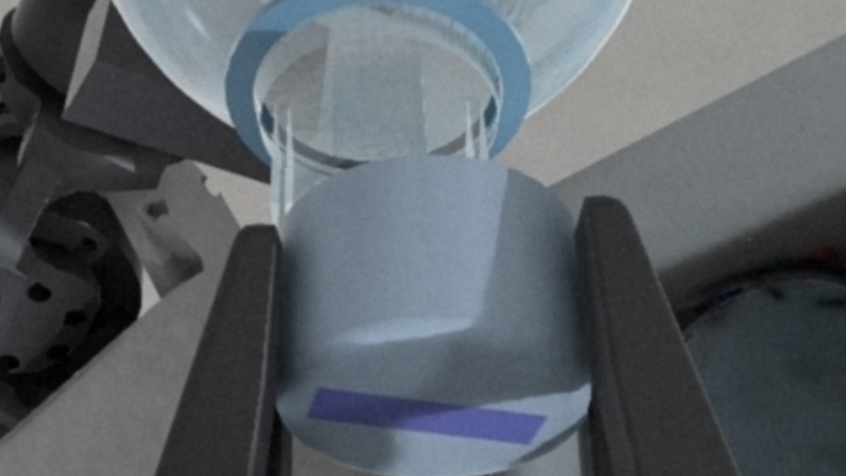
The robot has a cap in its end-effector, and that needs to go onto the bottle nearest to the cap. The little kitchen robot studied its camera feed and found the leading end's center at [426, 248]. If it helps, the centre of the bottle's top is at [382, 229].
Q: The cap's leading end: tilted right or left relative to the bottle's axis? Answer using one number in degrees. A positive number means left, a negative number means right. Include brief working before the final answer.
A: Leading end at [426, 248]
10 mm back along its center line: [429, 339]
If it were straight, that would be at [432, 334]
The difference has a component of 2.5 px left
At about 11.09 px/mm, that's 2.5 / 11.09 = 0.2 mm
Its back end leans asin(0.2 / 10) = 1° that way, so its leading end points right
Answer: -1

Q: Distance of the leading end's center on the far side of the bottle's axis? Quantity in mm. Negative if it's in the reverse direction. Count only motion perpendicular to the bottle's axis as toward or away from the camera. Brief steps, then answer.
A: Leading end at [426, 248], bottle at [382, 229]
Gap along the axis ≈ 2.0 mm
Pushed straight on, it lands at [425, 232]
Its miss has a component of 4.5 px away from the camera
Scale that way ≈ 6.71 px/mm
Offset = 4.5 / 6.71 = 0.7 mm
Answer: 0.7

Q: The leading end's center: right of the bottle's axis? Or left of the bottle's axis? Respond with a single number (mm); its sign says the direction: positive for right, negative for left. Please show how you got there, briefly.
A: Leading end at [426, 248], bottle at [382, 229]
Gap along the axis ≈ 2.0 mm
Pushed straight on, it lands at [425, 232]
Its miss has a component of 43.1 px right
Scale that way ≈ 10.32 px/mm
Offset = 43.1 / 10.32 = 4.2 mm
Answer: 4.2

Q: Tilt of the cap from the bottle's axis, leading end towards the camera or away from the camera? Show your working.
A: If it were straight, the cap would be seen about 51° from end-on
It's seen about 55° from end-on
Its back end leans 55 - 51 = 4° away from the camera, so its leading end points towards the camera
Answer: Towards
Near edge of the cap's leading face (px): [423, 154]
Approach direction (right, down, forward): [0.01, -0.67, 0.74]
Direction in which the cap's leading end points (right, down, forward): [0.03, -0.73, 0.68]
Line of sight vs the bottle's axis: 50°
